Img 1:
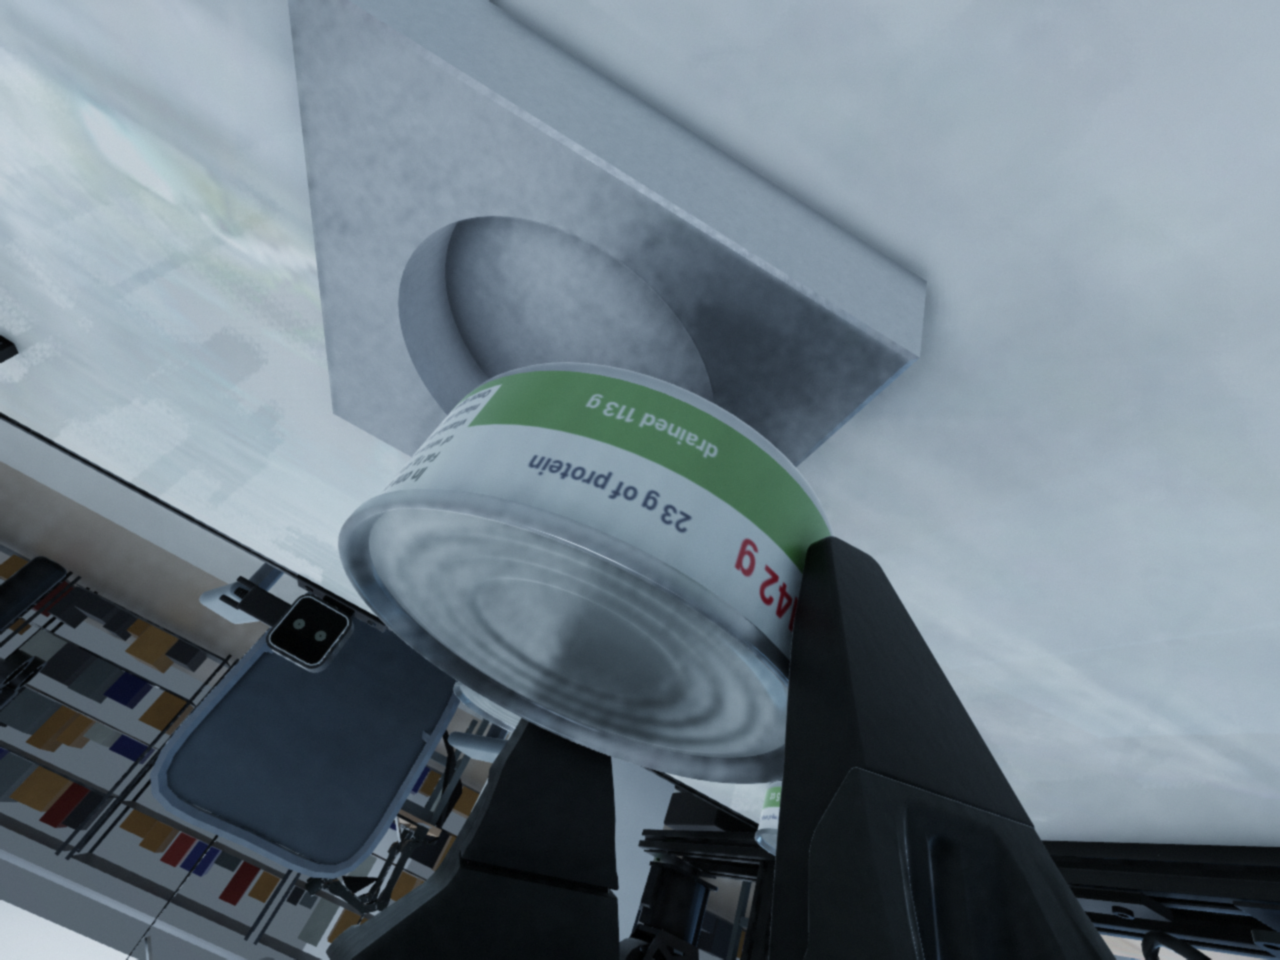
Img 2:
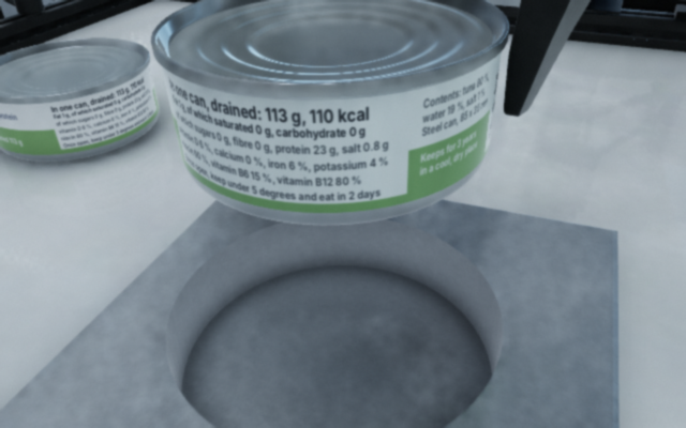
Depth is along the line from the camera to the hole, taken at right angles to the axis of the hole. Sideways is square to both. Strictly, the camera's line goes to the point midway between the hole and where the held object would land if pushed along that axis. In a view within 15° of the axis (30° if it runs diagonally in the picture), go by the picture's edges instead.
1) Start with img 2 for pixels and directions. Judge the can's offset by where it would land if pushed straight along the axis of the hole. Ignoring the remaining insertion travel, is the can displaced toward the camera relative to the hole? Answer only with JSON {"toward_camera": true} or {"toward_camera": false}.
{"toward_camera": false}

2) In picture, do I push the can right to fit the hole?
No

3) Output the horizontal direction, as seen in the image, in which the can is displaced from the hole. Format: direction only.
right
